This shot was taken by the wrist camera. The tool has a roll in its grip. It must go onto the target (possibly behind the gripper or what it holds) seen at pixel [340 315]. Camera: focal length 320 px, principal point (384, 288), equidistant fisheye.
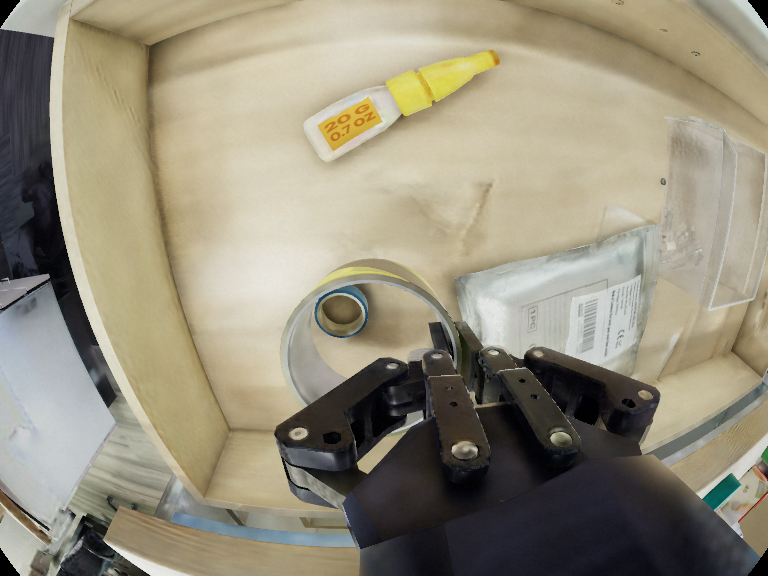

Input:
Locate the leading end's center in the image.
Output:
(373, 328)
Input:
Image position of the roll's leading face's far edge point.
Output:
(367, 389)
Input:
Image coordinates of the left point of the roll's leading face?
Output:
(304, 321)
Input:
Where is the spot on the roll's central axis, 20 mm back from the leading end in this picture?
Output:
(372, 340)
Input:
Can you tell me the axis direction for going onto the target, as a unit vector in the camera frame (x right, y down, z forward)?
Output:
[-0.04, -0.39, 0.92]
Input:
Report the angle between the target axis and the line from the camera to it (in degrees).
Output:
28
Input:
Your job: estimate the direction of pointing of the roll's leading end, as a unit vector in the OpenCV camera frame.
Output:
[0.00, -0.21, 0.98]
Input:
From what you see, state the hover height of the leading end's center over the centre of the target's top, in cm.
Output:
0.99
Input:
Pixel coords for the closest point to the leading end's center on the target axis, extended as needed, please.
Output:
(339, 322)
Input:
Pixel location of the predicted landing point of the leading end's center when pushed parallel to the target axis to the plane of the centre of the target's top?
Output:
(373, 320)
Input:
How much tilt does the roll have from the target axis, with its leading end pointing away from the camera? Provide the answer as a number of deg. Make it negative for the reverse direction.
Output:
+11
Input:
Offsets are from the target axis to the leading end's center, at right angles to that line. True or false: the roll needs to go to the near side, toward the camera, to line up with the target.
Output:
True
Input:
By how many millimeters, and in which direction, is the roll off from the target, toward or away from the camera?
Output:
2.4 mm away from the camera
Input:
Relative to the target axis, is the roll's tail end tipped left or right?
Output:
left
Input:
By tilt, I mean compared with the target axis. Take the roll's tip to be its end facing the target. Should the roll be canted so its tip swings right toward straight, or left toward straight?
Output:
Left
